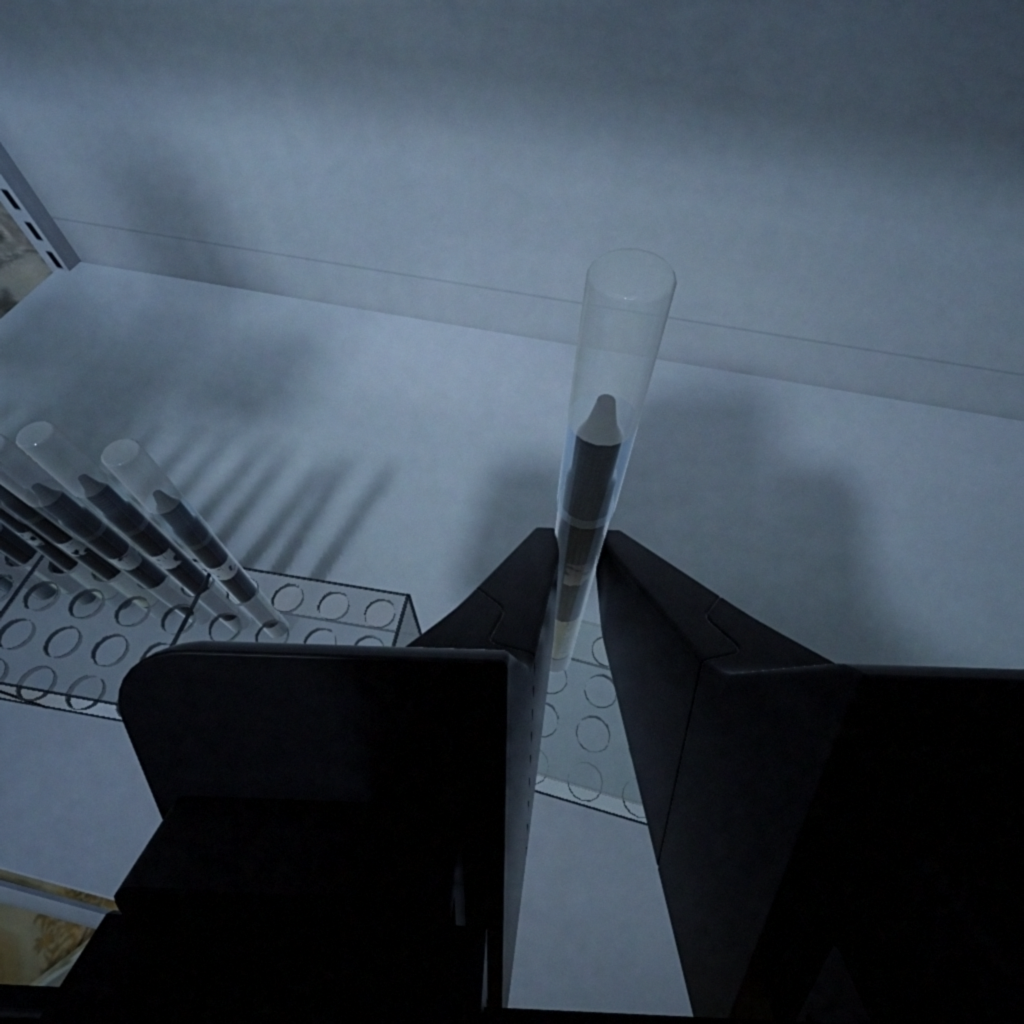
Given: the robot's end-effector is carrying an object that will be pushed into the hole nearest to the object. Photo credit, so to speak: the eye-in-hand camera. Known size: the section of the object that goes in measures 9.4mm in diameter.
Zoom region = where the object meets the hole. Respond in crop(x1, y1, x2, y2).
crop(470, 610, 630, 770)
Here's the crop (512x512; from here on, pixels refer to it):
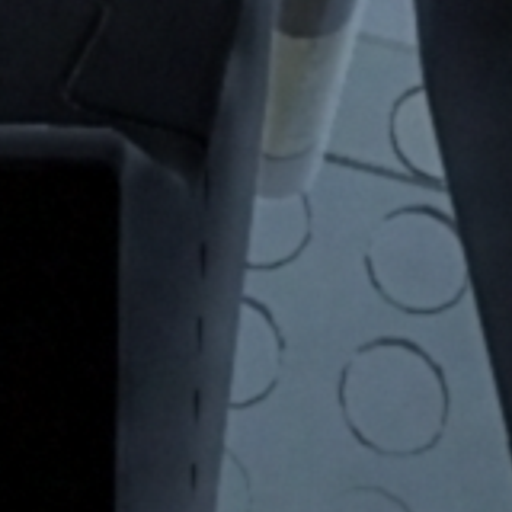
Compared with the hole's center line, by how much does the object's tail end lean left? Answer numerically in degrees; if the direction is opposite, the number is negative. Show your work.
Bottom at (271, 156)
30 mm back along its center line: (294, 41)
If it were straight, that would be at (302, 43)
The difference has a component of 8.0 px left
At about 12.22 px/mm, that's 8.0 / 12.22 = 0.7 mm
Its tail end leans asin(0.7 / 30) = 1° that way, so its bottom points right
Final answer: 1
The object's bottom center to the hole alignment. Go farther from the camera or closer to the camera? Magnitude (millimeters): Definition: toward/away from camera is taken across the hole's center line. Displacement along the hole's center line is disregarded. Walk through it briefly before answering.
Bottom at (271, 156), hole at (259, 214)
Gap along the axis ≈ 35.9 mm
Pushed straight in, it lands at (245, 254)
Its miss has a component of 43.2 px closer to the camera
Scale that way ≈ 8.66 px/mm
Offset = 43.2 / 8.66 = 5.0 mm
Final answer: 5.0 mm farther
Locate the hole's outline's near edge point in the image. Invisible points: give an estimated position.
(246, 263)
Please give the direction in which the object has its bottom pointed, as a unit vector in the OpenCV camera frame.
[0.00, 0.55, 0.84]
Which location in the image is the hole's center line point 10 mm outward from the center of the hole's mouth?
(267, 188)
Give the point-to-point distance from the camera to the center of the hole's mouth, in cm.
21.0 cm
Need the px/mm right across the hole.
8.7
